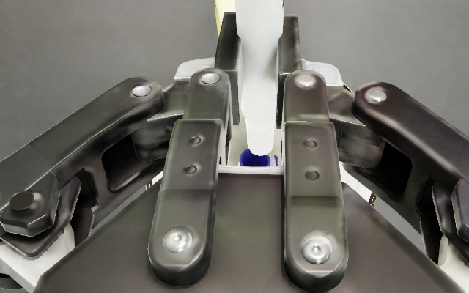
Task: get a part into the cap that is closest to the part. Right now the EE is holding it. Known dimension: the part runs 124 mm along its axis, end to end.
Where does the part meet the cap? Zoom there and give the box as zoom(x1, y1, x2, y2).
zoom(190, 70, 320, 200)
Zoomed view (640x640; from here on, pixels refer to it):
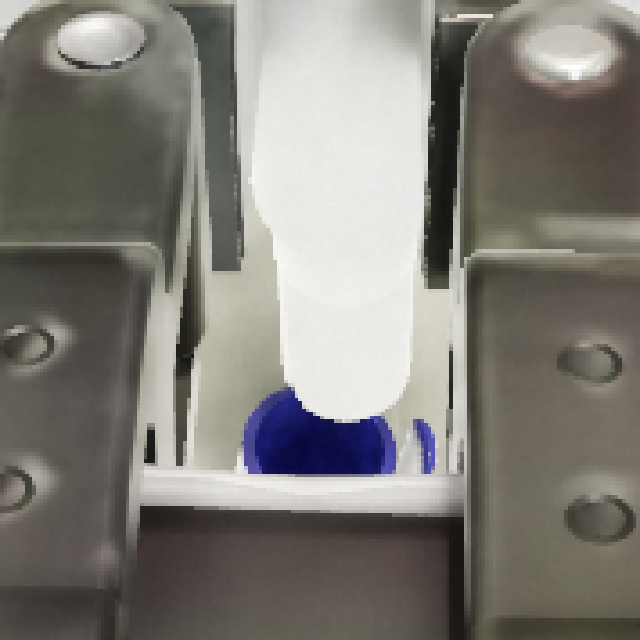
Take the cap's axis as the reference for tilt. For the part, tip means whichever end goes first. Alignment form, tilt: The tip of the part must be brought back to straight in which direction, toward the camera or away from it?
The tip must be brought back 3° toward the camera.
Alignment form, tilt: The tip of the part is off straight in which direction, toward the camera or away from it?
The tip is off straight by 3° away from the camera.
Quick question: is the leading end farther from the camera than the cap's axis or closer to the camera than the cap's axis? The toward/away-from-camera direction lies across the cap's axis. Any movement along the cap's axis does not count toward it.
Closer
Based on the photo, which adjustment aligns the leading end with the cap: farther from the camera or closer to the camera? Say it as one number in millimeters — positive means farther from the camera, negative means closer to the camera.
1.8
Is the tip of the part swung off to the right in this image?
Yes.
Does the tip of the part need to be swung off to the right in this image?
No.
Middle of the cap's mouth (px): [319, 448]
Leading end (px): [346, 365]
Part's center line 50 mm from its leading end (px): [344, 31]
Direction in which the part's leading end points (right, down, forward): [0.05, 0.50, 0.87]
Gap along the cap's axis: 19.7 mm
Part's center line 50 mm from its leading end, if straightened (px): [435, 26]
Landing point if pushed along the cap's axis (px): [320, 465]
